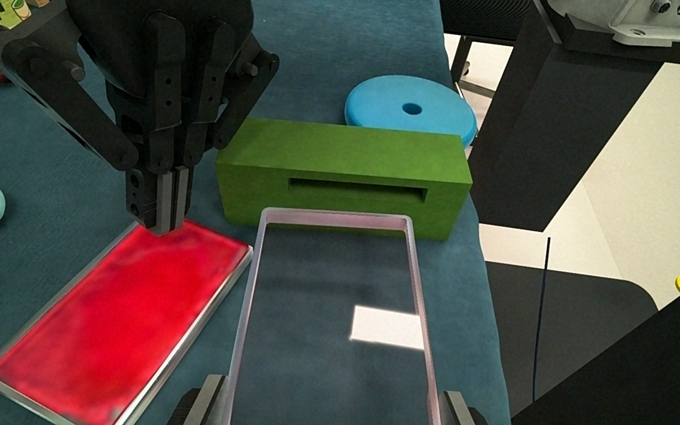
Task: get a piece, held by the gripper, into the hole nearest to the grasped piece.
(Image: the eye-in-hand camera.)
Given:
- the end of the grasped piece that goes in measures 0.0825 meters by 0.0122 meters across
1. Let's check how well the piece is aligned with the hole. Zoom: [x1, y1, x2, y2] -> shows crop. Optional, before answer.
[150, 65, 510, 425]
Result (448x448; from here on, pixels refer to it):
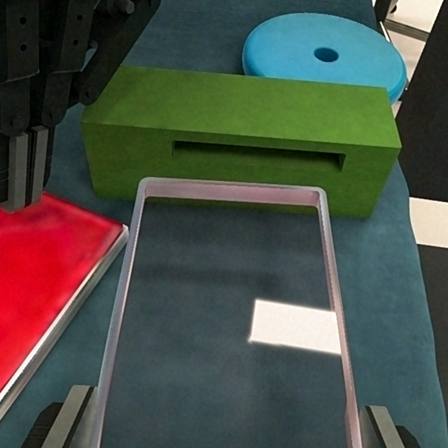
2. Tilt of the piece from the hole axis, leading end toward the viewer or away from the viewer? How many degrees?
0 deg
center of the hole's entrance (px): [258, 156]
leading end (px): [232, 189]
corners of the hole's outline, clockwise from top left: [171, 139], [347, 153], [340, 172], [172, 159]
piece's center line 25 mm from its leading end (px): [231, 234]
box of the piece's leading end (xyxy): [142, 175, 323, 202]
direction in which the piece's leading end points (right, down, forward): [0.02, -0.74, 0.67]
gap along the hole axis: 22 mm
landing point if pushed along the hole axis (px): [234, 154]
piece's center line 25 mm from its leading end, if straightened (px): [230, 234]
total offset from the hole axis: 11 mm
